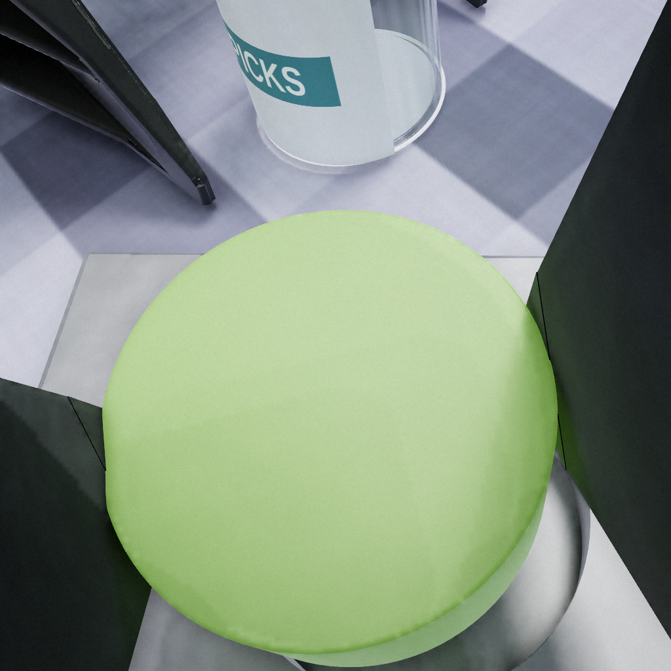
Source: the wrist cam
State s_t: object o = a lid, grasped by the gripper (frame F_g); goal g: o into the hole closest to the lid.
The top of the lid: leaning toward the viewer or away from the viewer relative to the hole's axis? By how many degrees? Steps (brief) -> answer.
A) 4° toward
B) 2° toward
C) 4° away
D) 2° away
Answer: If it were straight, the lid would be seen about 23° from end-on
It's seen about 19° from end-on
Its top leans 23 - 19 = 4° toward the viewer, so its leading end points away from the viewer
=> A
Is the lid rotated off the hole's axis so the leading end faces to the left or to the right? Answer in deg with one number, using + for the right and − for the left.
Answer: 2
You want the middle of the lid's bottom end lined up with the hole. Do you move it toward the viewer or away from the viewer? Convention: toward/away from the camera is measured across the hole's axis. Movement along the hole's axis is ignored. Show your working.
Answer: Leading end at (350, 461), hole at (400, 503)
Gap along the axis ≈ 16.9 mm
Pushed straight in, it lands at (369, 502)
Its miss has a component of 13.0 px away from the viewer
Scale that way ≈ 6.52 px/mm
Offset = 13.0 / 6.52 = 2.0 mm
=> toward
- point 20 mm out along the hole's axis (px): (383, 453)
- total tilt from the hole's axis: 4°
